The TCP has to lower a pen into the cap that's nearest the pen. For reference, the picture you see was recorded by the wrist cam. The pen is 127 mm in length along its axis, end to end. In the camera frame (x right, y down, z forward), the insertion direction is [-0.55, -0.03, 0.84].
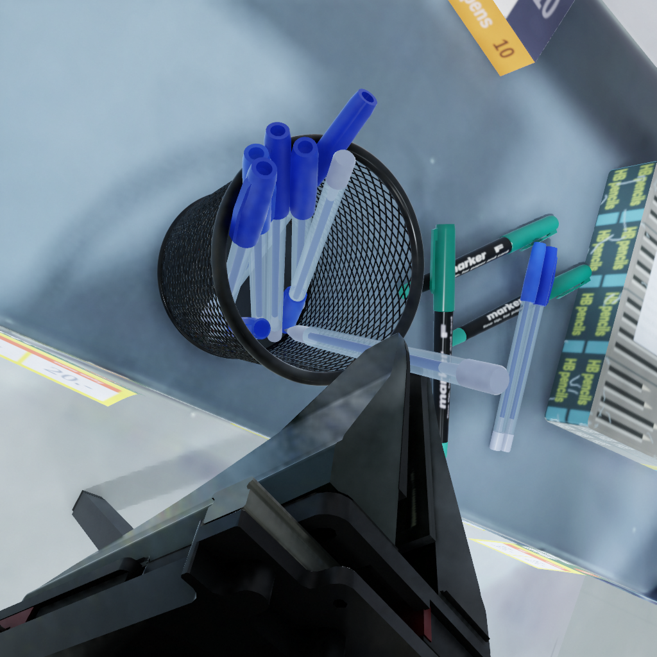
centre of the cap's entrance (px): (261, 328)
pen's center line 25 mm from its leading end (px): (311, 336)
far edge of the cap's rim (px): (269, 329)
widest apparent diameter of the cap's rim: 17 px
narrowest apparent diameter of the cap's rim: 15 px
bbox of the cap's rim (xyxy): [253, 320, 269, 337]
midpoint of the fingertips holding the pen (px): (377, 368)
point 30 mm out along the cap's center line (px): (295, 330)
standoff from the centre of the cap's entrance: 15.0 mm
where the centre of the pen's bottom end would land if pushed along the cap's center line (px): (267, 328)
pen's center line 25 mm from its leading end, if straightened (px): (315, 331)
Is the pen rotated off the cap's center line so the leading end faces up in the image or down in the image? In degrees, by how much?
4° up
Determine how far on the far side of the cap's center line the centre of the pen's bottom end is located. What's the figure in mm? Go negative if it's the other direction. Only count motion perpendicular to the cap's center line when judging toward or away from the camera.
3.2
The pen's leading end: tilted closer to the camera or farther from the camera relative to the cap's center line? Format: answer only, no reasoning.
farther
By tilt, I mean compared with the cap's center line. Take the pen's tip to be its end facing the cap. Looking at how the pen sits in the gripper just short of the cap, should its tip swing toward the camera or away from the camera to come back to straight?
Its tip should swing 4° toward the camera.
